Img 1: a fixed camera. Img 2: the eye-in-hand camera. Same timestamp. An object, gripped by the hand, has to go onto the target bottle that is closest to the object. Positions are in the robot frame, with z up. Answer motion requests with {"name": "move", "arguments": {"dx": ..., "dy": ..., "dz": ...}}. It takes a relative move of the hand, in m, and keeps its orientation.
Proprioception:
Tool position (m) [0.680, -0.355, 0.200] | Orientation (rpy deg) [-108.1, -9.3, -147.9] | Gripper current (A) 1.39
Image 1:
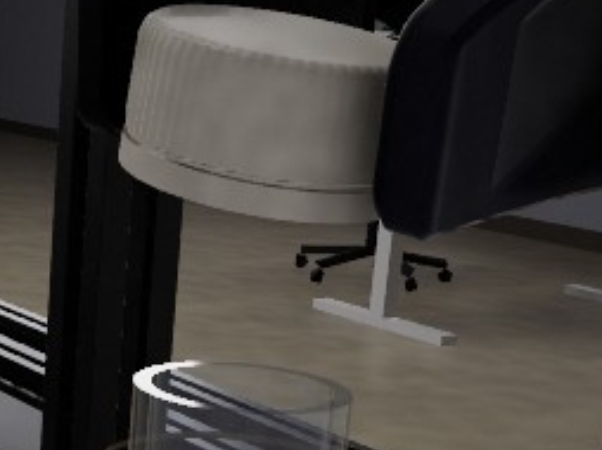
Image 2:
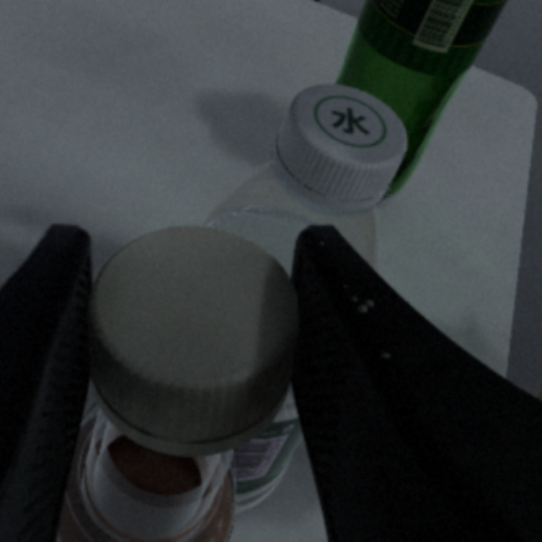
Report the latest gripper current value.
1.39 A
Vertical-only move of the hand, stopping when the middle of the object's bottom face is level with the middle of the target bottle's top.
{"name": "move", "arguments": {"dx": 0.000, "dy": 0.000, "dz": -0.024}}
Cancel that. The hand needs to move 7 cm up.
{"name": "move", "arguments": {"dx": 0.000, "dy": 0.000, "dz": 0.070}}
